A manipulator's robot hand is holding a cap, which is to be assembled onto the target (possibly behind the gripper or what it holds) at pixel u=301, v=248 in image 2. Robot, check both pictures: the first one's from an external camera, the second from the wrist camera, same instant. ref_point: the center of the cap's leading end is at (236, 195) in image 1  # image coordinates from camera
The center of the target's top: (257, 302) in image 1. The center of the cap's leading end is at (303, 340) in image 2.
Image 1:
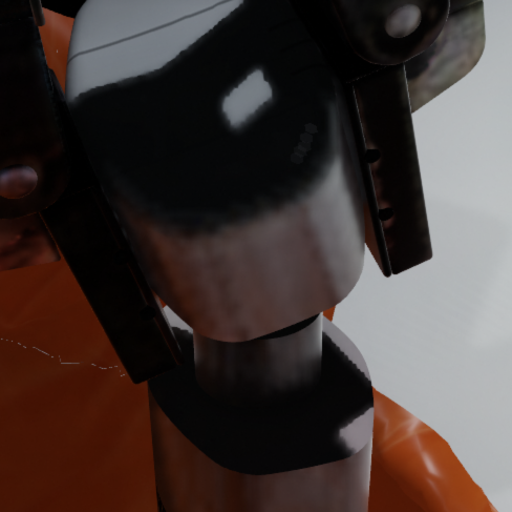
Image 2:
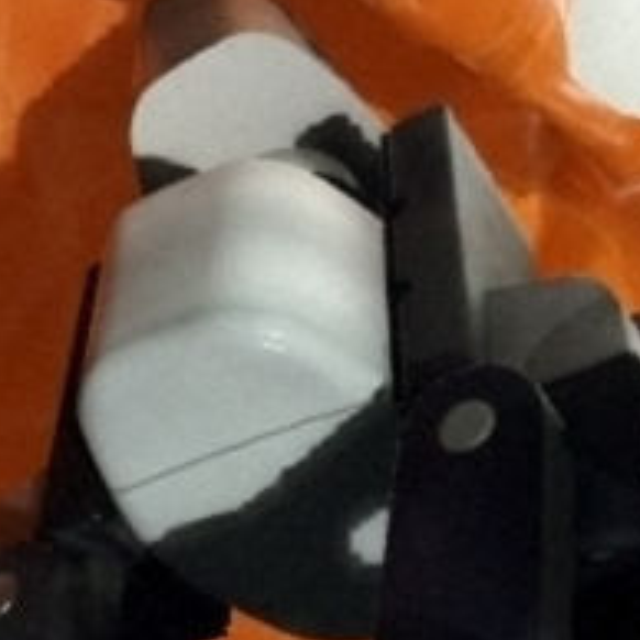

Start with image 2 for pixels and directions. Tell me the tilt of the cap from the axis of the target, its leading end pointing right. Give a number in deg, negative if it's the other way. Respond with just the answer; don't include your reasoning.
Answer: +13

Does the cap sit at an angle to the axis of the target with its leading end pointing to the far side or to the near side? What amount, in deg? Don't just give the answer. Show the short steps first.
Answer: Leading end at (303, 340)
20 mm back along its center line: (299, 501)
If it were straight, that would be at (328, 427)
The difference has a component of 71.6 px to the far side
At about 10.38 px/mm, that's 71.6 / 10.38 = 6.9 mm
Its tail end leans asin(6.9 / 20) = 20° that way, so its leading end points to the near side
Final answer: 20° to the near side

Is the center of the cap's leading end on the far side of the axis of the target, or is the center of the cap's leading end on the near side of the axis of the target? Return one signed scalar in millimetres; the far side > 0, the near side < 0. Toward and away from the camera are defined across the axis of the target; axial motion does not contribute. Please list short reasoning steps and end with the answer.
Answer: Image 2: leading end at (303, 340), target at (301, 248)
Image 1: leading end at (236, 195), target at (257, 302)
Let g be the gap along the axis, d the offset away from image 2's camera, and s the offset to the right in image 2
s ≈ -2.7 mm
In image 2 it looks 8.6 mm out along the axis: 0.32 g + 0.95 d + 0.03 s = 8.6
In image 1 it looks 13.6 mm out along the axis: 0.84 g - 0.53 d + 0.01 s = 13.6
Solving: g = 18.1 mm, d = 3.0 mm
Final answer: +3.0

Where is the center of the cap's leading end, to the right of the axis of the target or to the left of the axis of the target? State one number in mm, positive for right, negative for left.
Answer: -2.7
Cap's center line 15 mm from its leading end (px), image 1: (206, 113)
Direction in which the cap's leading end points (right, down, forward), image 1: [0.12, 0.56, 0.82]
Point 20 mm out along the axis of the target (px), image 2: (322, 310)
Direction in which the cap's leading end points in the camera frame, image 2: [-0.01, -0.68, 0.73]
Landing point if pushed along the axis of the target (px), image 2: (286, 281)
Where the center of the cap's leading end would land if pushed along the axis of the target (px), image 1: (238, 314)
